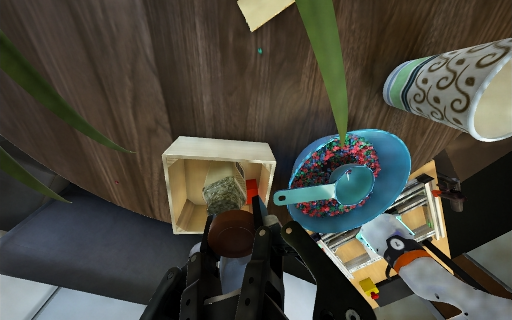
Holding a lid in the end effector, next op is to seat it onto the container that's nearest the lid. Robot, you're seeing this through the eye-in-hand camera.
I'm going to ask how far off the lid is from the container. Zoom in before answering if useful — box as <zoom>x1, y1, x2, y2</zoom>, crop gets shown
<zoom>180, 170, 280, 270</zoom>
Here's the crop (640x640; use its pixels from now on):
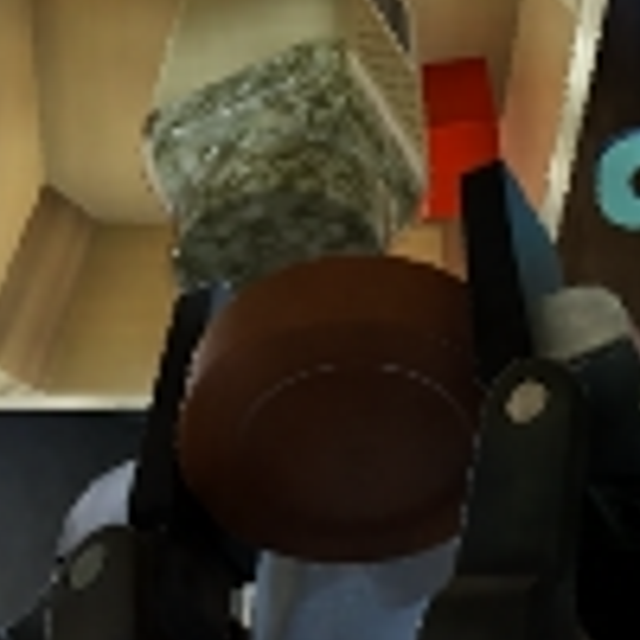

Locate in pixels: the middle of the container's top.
(280, 275)

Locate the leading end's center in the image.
(358, 379)

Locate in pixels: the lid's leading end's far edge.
(349, 493)

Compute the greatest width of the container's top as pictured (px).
227 px

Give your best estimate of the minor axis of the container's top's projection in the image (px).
166 px

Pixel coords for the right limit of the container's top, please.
(394, 276)

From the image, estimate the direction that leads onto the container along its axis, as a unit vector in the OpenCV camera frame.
[-0.10, -0.46, 0.88]

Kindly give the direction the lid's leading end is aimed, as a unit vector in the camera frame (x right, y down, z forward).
[-0.07, -0.41, 0.91]

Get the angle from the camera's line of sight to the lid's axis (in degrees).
47.6°

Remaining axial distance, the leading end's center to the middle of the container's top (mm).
28 mm

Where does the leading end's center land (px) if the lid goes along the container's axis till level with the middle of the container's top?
(359, 234)

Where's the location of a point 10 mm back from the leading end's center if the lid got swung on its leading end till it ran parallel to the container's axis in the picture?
(358, 445)

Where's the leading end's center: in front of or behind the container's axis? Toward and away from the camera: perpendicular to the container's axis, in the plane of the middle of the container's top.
In front

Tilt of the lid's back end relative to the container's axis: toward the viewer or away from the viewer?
Toward

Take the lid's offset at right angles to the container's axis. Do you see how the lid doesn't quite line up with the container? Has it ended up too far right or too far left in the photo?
It's ended up too far right.
